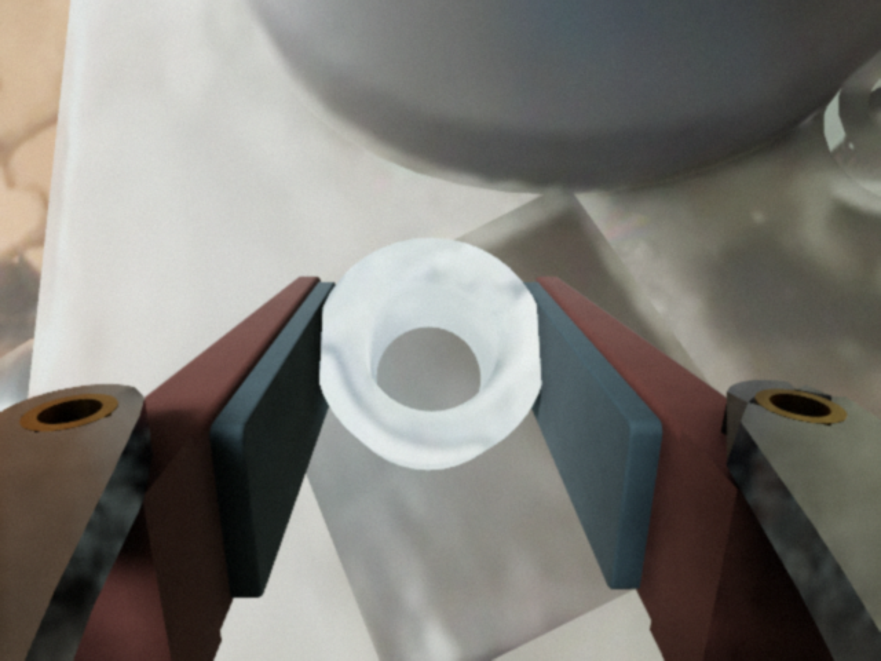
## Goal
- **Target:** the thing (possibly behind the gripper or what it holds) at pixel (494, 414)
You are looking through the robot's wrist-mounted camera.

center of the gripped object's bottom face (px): [428, 376]
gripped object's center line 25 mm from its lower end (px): [431, 347]
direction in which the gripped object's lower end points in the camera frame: [-0.04, 0.28, 0.96]

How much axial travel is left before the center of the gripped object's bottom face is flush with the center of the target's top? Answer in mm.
Can't tell exactly from nearly end-on: roughly 0 to 13 mm. A side view would help.
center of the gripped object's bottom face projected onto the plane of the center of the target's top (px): [433, 383]
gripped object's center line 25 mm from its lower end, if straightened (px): [403, 344]

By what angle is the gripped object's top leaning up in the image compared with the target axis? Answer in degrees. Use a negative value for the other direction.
-1

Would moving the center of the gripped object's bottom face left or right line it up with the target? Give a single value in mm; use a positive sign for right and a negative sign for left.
13.2

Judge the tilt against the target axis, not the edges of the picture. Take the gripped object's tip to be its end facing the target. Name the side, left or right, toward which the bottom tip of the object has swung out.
left

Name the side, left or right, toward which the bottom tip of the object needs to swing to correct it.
right

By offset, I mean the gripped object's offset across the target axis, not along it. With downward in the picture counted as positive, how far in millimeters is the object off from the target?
-7.3 mm
